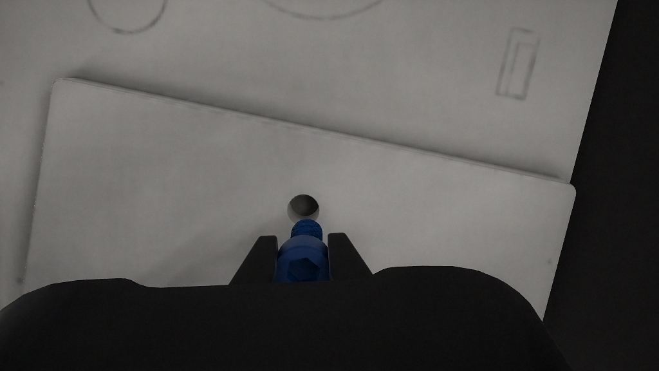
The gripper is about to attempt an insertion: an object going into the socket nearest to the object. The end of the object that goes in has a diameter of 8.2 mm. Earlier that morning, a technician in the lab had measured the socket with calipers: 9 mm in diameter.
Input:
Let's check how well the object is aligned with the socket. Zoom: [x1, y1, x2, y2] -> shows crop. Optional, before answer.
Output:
[270, 170, 400, 300]
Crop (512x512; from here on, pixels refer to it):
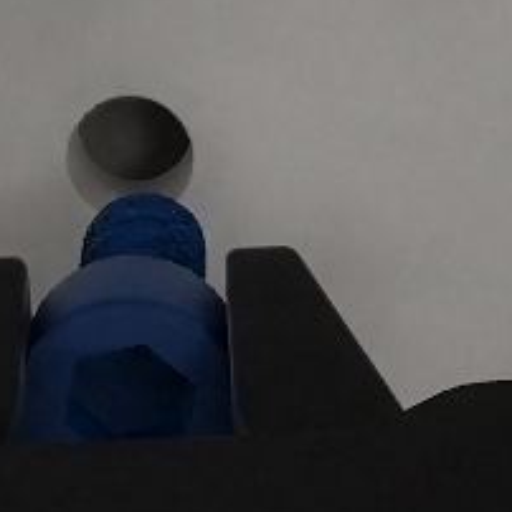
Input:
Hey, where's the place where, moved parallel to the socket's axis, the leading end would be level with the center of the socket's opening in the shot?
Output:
(152, 193)
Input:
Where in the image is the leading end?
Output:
(144, 248)
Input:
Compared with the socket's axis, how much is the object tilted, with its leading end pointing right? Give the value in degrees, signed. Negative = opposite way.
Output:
0
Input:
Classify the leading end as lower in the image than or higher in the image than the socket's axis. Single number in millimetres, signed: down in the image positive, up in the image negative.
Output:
2.6
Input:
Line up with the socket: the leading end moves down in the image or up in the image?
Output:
up
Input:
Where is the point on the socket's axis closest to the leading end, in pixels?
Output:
(120, 210)
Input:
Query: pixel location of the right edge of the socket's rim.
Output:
(192, 158)
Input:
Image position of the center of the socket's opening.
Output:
(130, 158)
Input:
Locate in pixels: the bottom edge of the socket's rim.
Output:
(130, 219)
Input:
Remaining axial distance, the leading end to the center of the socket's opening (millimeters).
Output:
Hard to tell from nearly end-on: roughly 2 to 23 mm. A look from the side would settle it.
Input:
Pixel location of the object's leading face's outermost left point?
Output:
(82, 248)
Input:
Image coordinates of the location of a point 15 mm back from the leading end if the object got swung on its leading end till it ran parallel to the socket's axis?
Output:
(137, 303)
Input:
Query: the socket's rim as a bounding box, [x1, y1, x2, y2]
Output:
[67, 98, 192, 218]
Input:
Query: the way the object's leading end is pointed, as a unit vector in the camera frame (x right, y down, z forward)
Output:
[0.00, -0.24, 0.97]
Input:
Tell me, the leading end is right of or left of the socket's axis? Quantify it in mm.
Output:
1.6 mm right
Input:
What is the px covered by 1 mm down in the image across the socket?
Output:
13.6
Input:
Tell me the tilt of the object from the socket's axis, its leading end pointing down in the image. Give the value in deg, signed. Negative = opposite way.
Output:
-5
